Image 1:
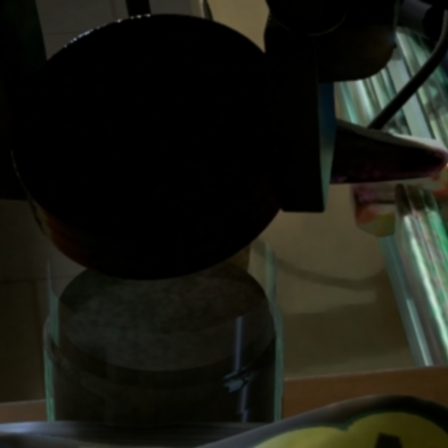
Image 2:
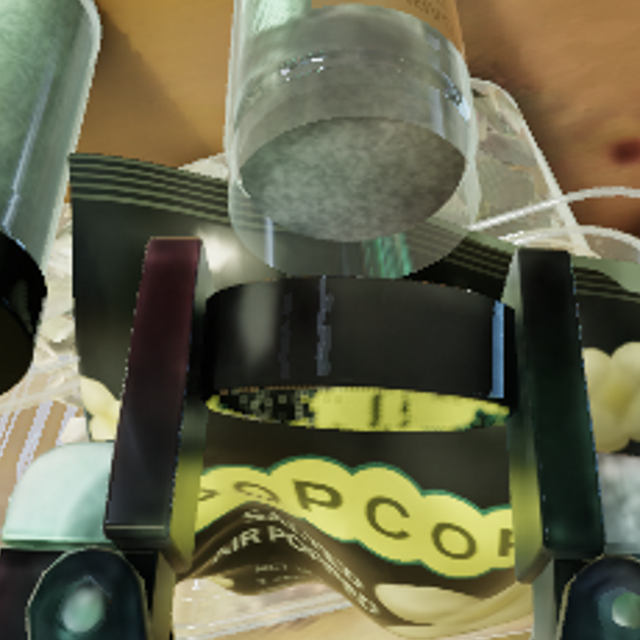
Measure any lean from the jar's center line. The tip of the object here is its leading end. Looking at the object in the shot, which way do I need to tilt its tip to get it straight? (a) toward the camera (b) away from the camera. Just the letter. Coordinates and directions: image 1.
a
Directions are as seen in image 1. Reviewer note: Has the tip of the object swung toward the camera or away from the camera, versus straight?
The tip has swung 22° away from the camera.
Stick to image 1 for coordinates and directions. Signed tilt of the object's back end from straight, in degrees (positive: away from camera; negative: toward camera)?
-22°
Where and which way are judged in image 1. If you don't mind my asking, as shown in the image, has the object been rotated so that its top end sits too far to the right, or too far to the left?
Its top end sits 9° too far to the left.
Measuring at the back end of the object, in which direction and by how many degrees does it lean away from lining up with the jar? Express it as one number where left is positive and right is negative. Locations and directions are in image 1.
+9°
